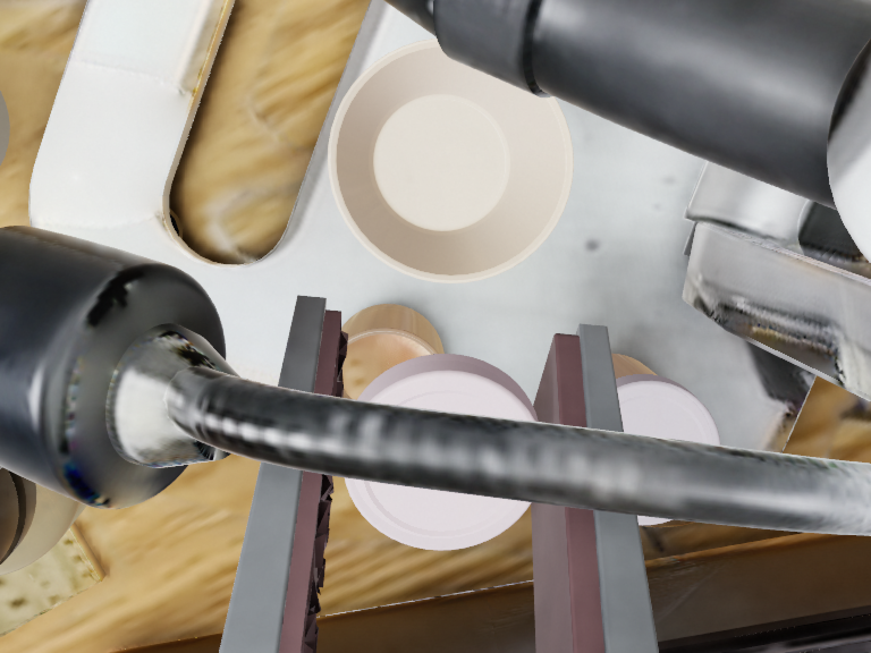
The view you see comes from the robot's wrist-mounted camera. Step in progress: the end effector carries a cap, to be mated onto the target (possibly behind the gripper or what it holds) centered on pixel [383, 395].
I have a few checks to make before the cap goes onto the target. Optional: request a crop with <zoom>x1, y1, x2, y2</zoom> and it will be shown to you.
<zoom>270, 253, 670, 653</zoom>
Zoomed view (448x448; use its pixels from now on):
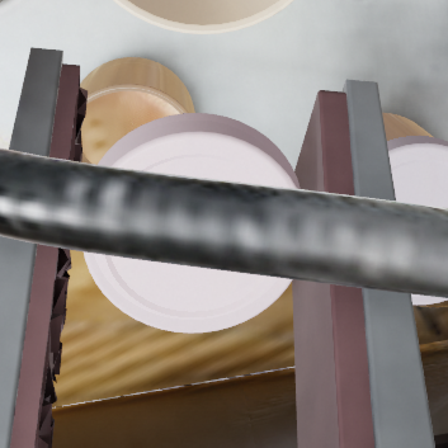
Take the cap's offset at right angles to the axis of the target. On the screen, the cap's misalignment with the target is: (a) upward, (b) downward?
(a) upward
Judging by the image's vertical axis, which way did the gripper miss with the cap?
Up
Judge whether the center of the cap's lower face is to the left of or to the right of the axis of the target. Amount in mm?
right, 7.6 mm
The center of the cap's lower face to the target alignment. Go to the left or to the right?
left
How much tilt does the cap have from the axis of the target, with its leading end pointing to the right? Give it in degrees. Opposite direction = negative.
1
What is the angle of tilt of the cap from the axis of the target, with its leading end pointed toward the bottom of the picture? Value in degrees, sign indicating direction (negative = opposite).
-11
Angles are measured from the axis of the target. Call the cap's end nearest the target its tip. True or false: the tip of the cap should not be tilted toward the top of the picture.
True
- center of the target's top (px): [127, 159]
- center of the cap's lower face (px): [192, 213]
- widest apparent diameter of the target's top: 155 px
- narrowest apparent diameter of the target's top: 148 px
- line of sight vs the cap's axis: 27°
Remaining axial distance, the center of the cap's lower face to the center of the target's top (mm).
Can't tell exactly from nearly end-on: roughly 23 to 41 mm. A look from the side would settle it.
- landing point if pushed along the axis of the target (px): [181, 140]
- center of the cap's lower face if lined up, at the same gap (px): [122, 238]
